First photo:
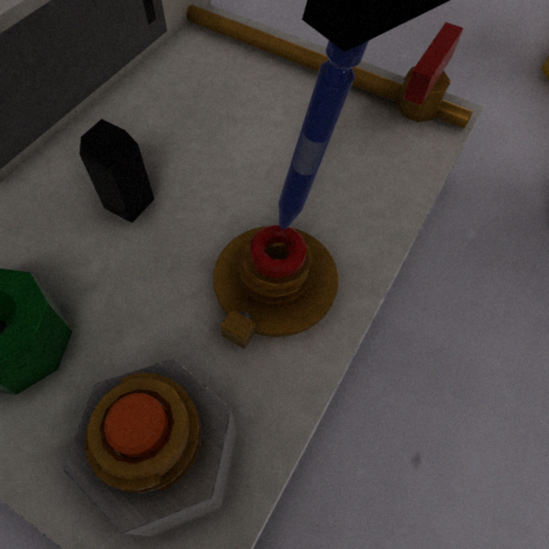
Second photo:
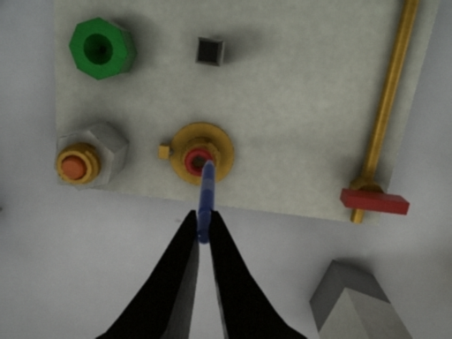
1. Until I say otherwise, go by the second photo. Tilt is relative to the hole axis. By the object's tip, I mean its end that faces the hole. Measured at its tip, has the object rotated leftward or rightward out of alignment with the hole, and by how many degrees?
Leftward, 5°

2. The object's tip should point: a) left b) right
b

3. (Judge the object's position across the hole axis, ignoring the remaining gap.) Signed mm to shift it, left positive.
6 mm

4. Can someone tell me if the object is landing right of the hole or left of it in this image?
It's landing right of it.

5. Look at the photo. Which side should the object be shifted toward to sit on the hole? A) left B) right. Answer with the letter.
A

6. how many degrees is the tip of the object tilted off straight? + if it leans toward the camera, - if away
+7°

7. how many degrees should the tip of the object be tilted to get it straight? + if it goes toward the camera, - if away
-7°

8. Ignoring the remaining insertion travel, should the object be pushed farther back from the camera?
Yes.

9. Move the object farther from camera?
Yes

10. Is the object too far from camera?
No
